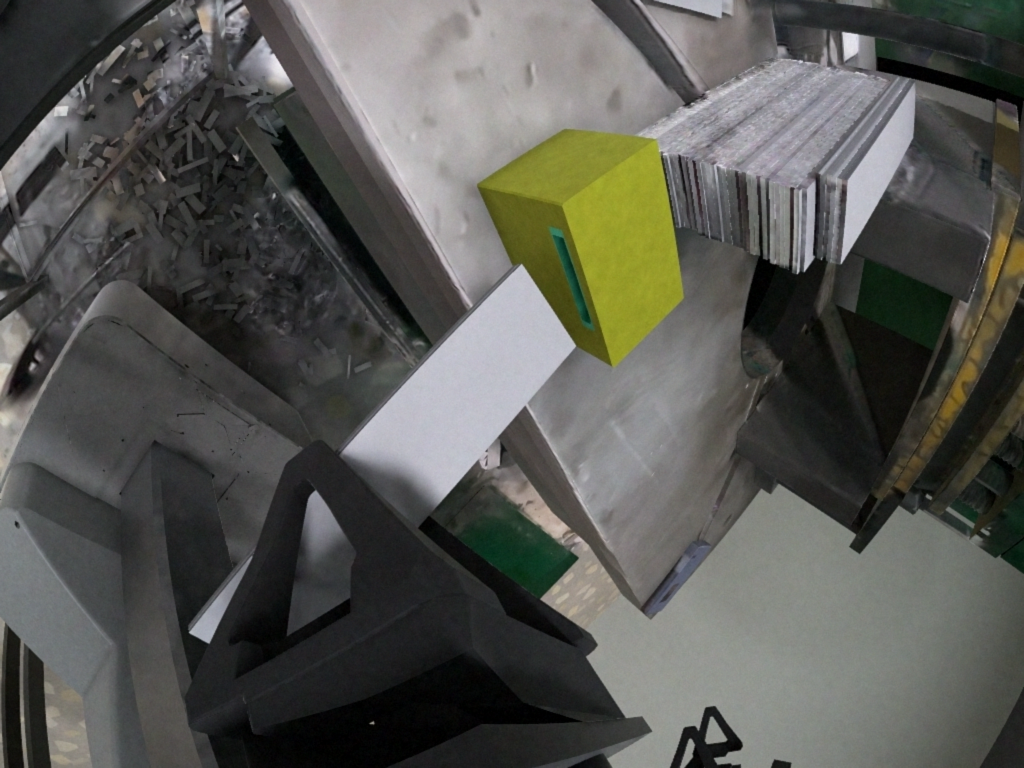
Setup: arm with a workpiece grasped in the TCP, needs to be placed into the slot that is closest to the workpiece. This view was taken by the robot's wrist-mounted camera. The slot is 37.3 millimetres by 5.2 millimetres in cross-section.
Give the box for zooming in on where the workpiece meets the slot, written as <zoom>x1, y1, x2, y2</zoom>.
<zoom>130, 70, 670, 610</zoom>
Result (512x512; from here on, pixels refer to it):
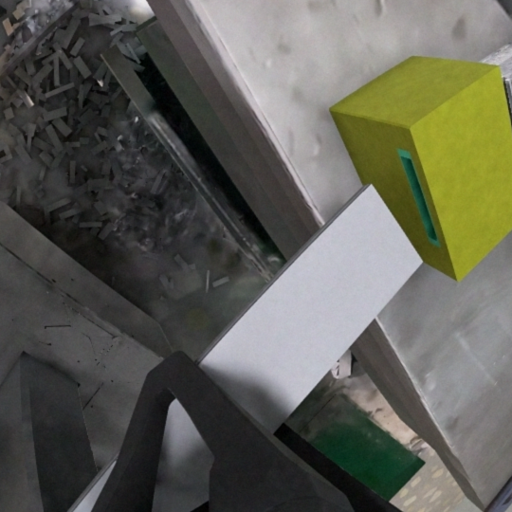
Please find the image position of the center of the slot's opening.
(420, 201)
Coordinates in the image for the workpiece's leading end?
(395, 224)
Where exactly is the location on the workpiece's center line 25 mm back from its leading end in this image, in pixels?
(348, 275)
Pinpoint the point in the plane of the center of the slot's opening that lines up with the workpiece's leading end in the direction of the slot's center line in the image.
(417, 205)
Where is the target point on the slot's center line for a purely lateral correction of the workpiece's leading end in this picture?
(398, 220)
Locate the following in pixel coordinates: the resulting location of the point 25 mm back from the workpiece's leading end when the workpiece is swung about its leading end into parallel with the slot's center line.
(341, 270)
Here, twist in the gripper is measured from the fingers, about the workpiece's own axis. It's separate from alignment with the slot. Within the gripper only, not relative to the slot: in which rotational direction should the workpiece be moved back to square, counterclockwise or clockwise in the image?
Clockwise
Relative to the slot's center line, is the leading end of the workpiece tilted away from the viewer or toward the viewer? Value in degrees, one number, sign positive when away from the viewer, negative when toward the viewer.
3
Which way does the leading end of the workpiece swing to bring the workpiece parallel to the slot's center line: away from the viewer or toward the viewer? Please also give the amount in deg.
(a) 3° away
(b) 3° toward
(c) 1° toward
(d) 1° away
b
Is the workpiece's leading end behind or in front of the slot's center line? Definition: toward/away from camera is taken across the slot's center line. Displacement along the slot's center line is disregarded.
Behind
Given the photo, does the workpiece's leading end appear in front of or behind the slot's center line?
Behind
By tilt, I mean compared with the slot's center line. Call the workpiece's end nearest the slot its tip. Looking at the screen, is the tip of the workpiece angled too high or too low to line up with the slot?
Too high
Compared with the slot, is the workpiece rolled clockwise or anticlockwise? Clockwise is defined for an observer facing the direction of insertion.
Anticlockwise
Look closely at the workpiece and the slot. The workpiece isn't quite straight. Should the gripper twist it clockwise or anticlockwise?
clockwise
